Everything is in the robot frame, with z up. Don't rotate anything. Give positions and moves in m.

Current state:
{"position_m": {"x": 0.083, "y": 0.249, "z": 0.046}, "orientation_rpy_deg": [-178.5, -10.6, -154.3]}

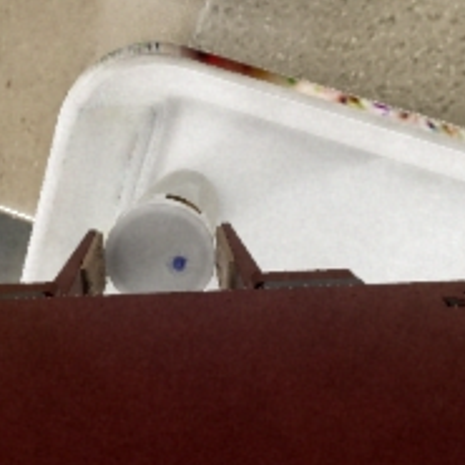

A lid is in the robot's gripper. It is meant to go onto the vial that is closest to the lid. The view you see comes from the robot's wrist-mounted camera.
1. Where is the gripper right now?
{"x": 0.083, "y": 0.249, "z": 0.046}
